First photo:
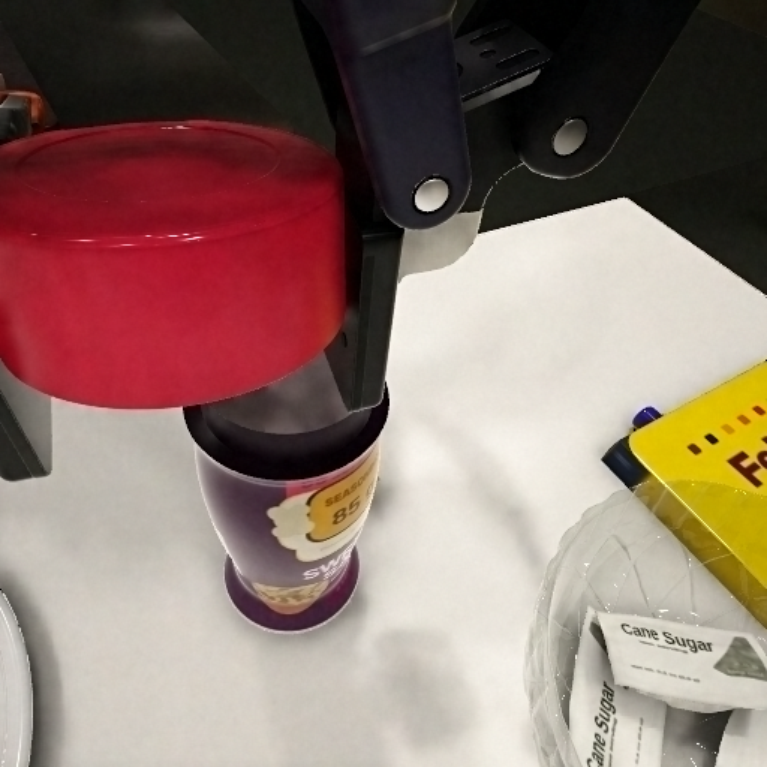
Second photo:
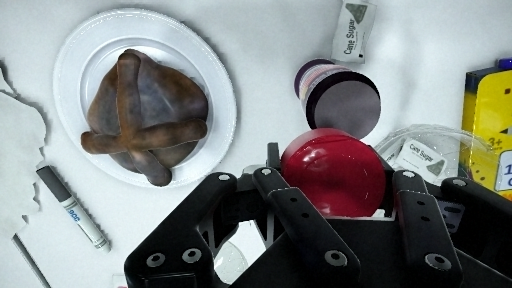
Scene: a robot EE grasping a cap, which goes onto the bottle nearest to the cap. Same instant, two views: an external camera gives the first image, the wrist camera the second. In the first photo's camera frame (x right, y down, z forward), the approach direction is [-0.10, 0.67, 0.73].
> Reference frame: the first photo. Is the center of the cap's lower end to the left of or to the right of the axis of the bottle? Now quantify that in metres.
Left, 0.018 m
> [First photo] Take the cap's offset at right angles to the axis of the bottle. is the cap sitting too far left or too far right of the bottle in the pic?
too far left
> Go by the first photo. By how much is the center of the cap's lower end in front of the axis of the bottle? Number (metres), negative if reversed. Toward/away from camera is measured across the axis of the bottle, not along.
0.025
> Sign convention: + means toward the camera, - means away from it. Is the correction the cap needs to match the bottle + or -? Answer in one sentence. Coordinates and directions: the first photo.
The correction is -.
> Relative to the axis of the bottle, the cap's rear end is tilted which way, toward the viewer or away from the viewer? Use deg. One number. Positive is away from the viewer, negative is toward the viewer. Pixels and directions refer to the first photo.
11.1
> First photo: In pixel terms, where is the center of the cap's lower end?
[183, 308]
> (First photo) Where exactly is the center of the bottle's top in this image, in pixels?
[287, 362]
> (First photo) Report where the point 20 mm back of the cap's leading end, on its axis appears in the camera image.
[158, 175]
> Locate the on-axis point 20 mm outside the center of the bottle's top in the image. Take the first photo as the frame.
[286, 295]
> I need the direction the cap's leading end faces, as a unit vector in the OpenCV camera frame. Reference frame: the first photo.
[-0.04, 0.80, 0.60]
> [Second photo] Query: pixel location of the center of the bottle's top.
[347, 113]
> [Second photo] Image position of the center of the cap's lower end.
[323, 172]
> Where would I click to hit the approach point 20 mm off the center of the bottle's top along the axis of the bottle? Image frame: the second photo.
[356, 123]
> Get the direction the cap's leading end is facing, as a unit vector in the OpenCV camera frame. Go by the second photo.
[0.03, -0.20, 0.98]
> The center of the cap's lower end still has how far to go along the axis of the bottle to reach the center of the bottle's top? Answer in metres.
0.039 m
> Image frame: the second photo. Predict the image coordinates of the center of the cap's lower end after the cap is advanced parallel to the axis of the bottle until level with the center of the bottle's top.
[312, 144]
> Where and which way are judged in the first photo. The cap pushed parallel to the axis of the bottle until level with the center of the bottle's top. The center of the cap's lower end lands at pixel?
[211, 456]
